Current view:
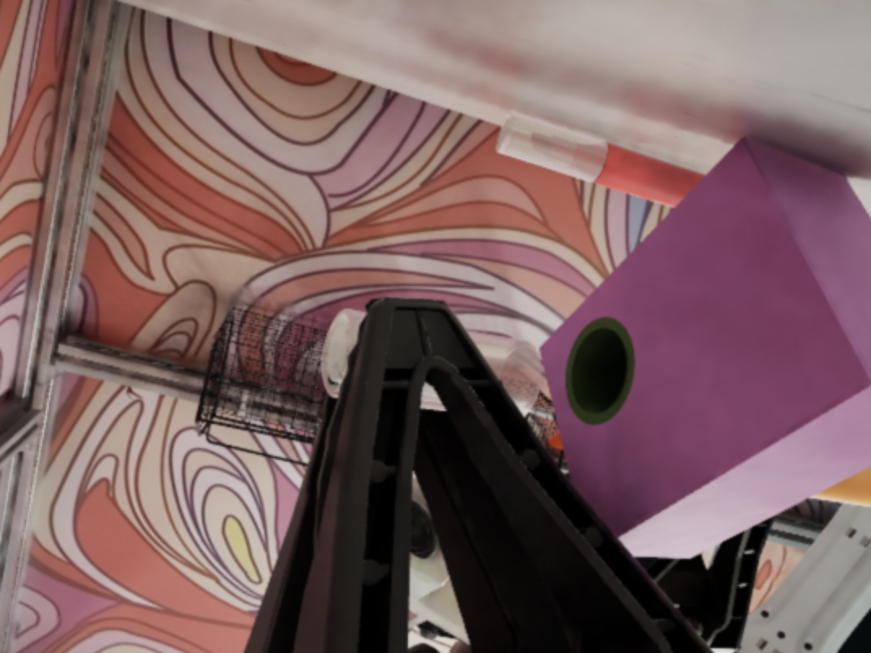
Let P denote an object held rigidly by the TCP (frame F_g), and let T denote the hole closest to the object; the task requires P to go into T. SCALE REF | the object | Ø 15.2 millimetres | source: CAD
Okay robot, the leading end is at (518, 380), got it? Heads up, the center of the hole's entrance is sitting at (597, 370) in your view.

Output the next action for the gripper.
Shift the object 4.2 mm up in the image and 7.8 mm toward the camera. Then guide it straight in.
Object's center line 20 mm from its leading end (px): (424, 365)
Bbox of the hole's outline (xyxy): [571, 327, 626, 413]
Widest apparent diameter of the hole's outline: 87 px
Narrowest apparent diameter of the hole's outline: 54 px
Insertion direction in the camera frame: [0.89, 0.16, 0.43]
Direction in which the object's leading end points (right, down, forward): [0.88, 0.15, 0.45]
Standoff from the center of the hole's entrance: 12.0 mm
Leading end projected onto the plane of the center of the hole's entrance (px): (570, 388)
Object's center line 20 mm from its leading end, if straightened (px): (423, 364)
